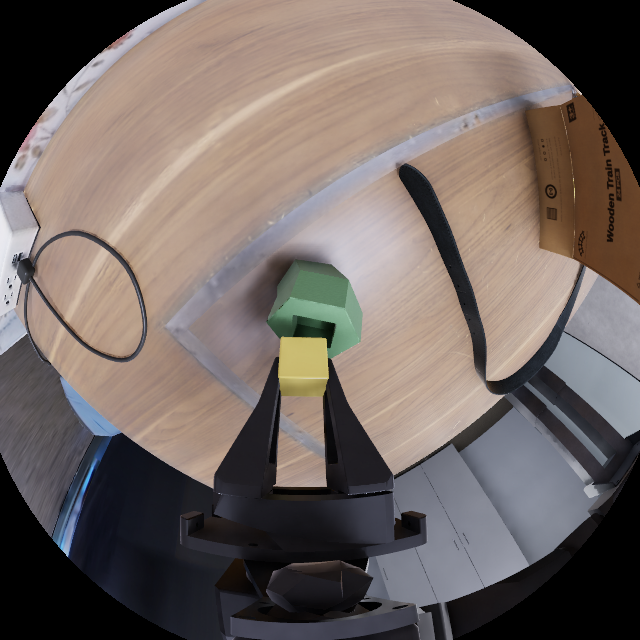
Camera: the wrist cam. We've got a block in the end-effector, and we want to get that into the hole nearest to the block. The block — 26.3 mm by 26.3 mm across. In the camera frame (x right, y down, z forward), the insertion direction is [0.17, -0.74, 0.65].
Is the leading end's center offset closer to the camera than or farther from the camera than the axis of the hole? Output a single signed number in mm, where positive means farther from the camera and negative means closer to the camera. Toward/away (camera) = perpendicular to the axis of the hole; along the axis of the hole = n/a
0.0

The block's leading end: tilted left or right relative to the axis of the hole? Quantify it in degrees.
Left, 12°

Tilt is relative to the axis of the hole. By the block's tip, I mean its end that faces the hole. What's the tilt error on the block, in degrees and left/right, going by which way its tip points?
12° left

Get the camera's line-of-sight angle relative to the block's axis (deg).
57°

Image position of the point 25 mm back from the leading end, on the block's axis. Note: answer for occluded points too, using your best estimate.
[302, 386]

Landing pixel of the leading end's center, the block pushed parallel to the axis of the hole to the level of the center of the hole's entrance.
[307, 331]

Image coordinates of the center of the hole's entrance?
[312, 332]

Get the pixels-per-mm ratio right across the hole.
1.5

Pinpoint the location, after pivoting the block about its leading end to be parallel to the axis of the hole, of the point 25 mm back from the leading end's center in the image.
[293, 385]

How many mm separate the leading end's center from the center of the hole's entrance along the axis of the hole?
14.2 mm

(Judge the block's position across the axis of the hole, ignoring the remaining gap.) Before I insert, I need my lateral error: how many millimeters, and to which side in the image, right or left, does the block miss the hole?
3.4 mm, left

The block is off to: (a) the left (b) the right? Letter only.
a

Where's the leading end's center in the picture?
[302, 349]

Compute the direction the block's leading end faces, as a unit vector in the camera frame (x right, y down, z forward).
[-0.04, -0.77, 0.64]

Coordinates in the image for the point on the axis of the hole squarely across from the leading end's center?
[308, 350]
